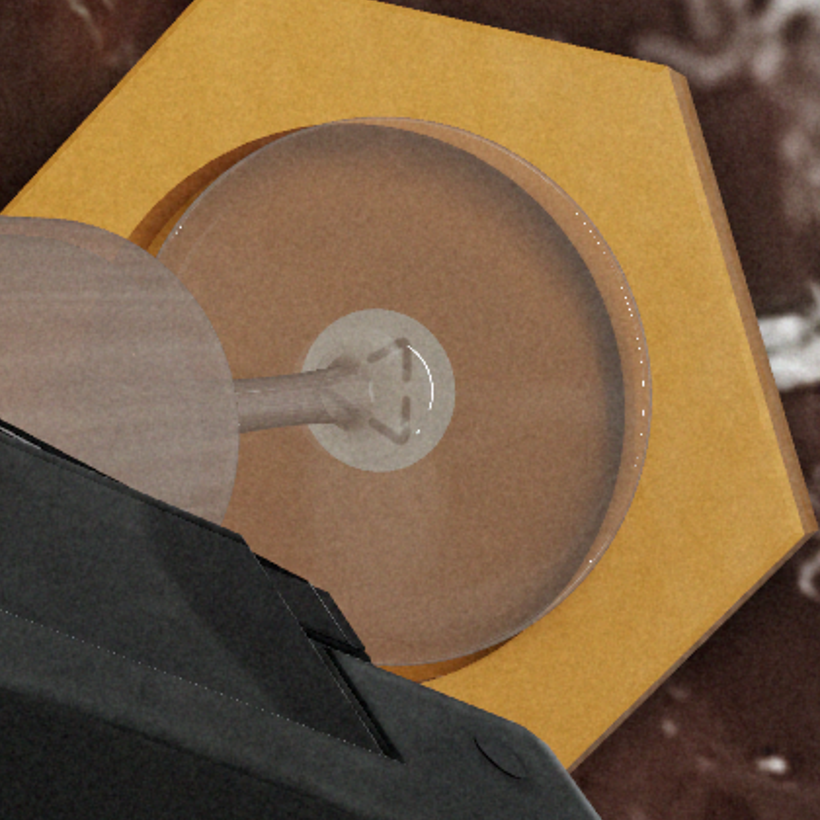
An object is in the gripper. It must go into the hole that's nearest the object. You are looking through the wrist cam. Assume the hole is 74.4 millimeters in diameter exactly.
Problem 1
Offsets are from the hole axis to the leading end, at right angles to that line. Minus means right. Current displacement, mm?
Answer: -7.0 mm
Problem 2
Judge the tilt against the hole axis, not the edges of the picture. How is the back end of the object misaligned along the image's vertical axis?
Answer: Tilted down
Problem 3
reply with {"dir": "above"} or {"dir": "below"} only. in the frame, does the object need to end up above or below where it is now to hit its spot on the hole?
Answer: {"dir": "below"}
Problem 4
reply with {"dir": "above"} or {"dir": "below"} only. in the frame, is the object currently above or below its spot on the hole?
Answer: {"dir": "above"}
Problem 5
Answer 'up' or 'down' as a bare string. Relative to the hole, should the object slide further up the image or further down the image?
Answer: down
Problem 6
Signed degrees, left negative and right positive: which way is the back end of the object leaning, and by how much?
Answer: -3.7°
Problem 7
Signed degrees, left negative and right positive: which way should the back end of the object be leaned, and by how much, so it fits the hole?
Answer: +3.7°
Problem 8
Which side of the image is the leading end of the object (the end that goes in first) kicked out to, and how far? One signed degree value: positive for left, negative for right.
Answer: -3.7°
